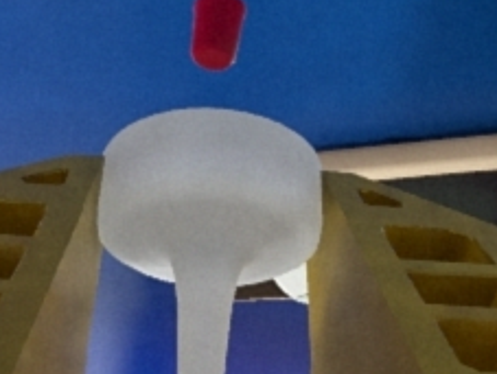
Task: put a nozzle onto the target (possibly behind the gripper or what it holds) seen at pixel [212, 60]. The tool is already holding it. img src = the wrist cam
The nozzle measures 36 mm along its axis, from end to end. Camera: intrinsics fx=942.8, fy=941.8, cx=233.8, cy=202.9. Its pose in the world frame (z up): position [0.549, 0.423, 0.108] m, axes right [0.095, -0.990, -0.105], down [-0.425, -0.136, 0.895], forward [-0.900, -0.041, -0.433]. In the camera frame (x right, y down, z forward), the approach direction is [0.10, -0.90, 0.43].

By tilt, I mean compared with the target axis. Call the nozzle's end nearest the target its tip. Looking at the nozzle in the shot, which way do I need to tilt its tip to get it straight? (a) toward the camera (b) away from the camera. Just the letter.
a
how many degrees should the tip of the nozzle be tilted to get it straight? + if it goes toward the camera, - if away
+5°
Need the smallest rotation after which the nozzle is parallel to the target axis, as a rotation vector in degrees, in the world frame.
[-4, -5, 0]
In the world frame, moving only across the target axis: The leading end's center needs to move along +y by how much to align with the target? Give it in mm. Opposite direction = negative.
2.1
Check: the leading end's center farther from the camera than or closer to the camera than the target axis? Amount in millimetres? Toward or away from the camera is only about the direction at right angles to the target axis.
2.0 mm closer
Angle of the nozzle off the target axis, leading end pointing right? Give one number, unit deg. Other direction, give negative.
-4
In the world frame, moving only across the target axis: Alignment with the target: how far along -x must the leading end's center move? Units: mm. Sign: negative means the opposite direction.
2.0
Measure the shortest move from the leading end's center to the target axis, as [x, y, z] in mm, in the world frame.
[-2.0, 2.1, 0.0]
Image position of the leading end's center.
[212, 172]
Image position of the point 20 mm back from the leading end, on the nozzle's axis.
[205, 297]
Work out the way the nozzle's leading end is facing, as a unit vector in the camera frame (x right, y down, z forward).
[0.03, -0.86, 0.51]
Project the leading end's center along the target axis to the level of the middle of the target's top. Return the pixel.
[227, 55]
